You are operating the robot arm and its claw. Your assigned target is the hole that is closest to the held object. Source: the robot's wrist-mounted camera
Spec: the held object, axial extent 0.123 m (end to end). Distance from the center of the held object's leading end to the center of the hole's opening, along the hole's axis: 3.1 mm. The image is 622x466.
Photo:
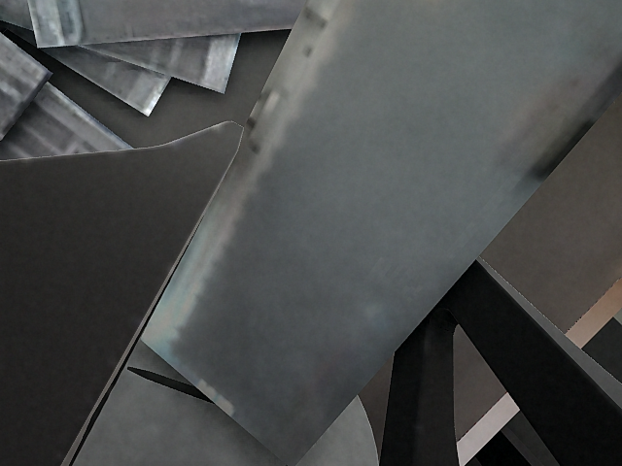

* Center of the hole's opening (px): (222, 401)
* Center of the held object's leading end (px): (214, 401)
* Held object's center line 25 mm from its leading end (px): (259, 332)
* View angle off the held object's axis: 41 degrees
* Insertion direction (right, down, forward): [-0.49, 0.75, 0.44]
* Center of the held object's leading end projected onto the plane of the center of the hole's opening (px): (209, 409)
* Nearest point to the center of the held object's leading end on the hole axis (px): (227, 394)

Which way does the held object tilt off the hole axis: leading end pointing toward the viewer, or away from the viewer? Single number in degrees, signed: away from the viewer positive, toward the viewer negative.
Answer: 0

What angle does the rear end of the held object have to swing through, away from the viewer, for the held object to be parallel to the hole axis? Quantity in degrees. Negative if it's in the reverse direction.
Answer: 0

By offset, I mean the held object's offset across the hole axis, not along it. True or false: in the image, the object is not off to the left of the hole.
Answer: False

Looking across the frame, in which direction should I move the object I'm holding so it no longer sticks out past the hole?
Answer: To the right.

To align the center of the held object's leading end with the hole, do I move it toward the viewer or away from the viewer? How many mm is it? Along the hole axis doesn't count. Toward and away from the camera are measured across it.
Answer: Away, 4.2 mm

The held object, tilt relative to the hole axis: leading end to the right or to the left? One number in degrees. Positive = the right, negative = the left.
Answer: 0

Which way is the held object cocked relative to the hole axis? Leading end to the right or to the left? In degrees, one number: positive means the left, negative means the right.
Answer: 0
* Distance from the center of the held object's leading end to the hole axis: 4.5 mm
